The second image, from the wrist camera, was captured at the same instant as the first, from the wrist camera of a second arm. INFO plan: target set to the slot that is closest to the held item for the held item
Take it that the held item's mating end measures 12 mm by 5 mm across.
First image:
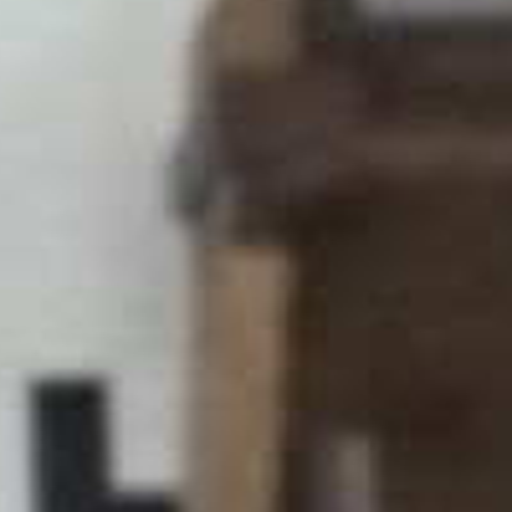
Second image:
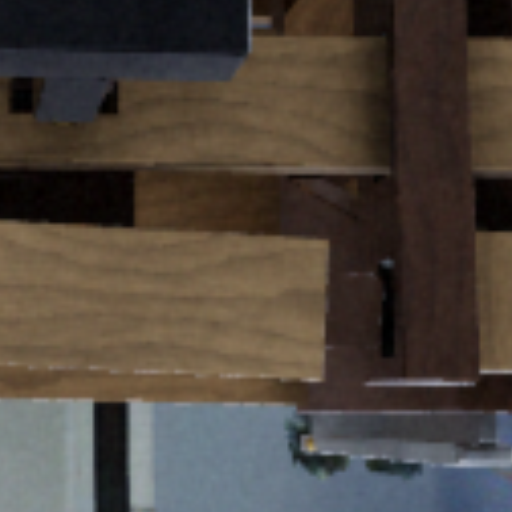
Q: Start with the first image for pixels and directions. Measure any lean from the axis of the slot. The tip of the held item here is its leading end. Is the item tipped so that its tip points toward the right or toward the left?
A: Its tip points toward the right.

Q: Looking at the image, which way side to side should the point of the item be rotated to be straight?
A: Left

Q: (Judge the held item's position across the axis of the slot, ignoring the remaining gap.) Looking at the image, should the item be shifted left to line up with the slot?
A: No

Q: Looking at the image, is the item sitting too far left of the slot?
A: Yes

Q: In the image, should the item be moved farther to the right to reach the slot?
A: Yes

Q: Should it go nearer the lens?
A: No
